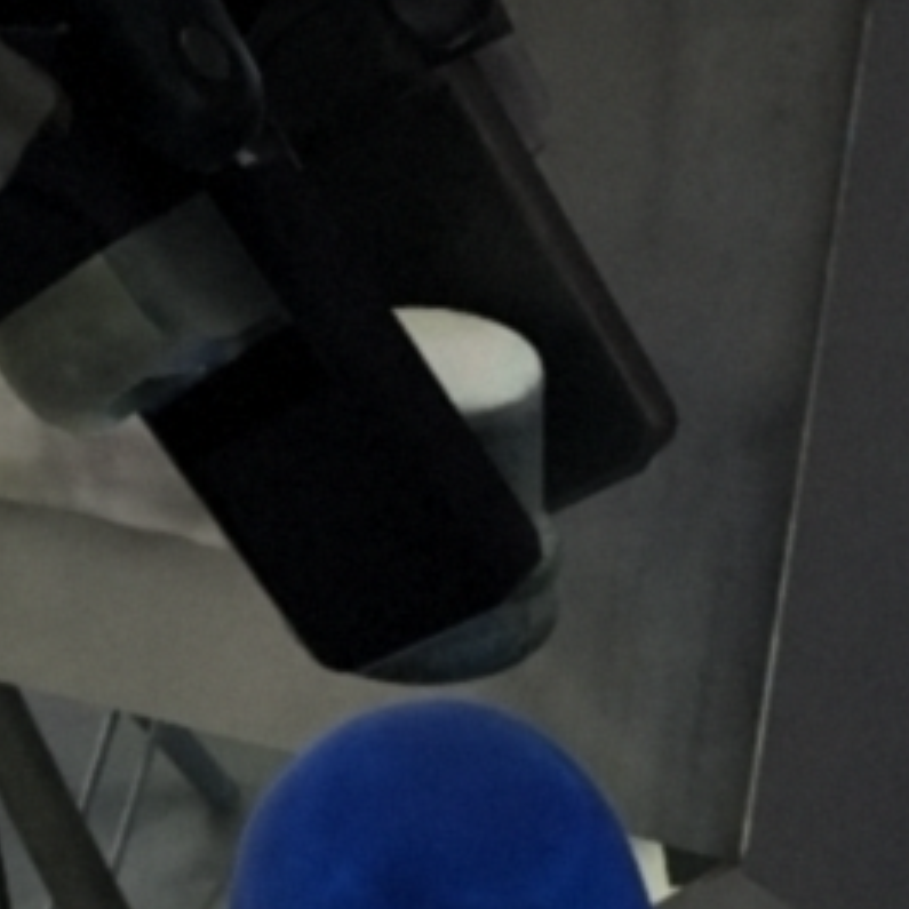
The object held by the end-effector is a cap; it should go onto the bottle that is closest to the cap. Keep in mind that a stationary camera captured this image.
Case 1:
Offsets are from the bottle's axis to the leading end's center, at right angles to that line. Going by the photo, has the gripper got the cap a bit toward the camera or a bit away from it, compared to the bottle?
A bit away from the camera, 2.6 mm.
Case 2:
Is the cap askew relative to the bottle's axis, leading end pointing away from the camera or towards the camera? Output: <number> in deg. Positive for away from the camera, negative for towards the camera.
1.1
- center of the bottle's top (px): (449, 753)
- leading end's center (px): (418, 605)
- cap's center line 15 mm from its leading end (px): (423, 460)
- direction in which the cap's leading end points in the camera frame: [-0.09, 0.79, 0.60]
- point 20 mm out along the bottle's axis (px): (456, 572)
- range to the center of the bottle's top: 18.3 cm
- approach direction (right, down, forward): [-0.08, 0.80, 0.59]
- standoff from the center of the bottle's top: 14.8 mm
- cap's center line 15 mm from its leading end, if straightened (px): (421, 458)
